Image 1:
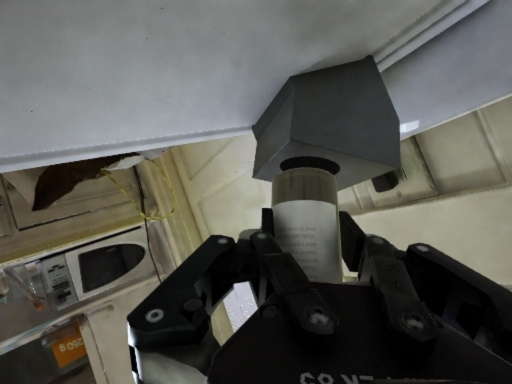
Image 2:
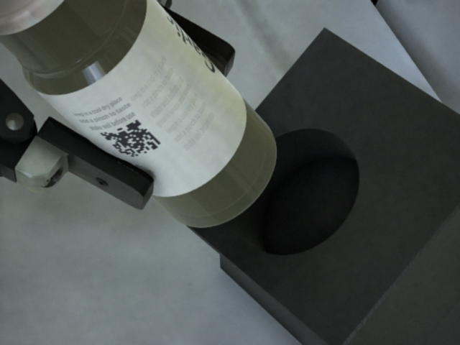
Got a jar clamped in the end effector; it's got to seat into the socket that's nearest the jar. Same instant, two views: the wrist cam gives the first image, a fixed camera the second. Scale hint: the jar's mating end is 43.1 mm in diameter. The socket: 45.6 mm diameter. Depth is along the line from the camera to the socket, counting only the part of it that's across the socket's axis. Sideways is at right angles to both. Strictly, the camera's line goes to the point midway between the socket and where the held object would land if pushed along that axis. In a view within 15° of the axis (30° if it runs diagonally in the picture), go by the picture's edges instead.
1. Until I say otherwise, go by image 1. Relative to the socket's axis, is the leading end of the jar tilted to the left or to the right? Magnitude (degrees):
left, 5°
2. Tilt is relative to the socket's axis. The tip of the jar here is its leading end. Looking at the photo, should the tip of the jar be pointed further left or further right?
It should be pointed further right.
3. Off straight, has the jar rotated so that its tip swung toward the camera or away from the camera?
Away from the camera
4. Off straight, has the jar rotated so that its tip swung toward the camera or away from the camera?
Away from the camera
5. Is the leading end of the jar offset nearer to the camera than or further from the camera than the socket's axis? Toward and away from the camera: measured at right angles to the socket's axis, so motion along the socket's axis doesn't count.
nearer
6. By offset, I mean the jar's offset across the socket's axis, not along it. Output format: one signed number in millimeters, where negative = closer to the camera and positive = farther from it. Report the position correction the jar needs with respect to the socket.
19
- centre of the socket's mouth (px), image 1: (309, 168)
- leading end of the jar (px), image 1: (303, 179)
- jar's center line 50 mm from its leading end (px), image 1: (304, 253)
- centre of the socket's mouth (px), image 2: (295, 190)
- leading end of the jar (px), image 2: (221, 172)
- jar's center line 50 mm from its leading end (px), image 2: (138, 88)
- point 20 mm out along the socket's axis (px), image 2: (268, 164)
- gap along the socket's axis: 16 mm
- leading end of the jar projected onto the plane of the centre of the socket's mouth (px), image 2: (244, 193)
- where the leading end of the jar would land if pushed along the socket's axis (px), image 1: (305, 158)
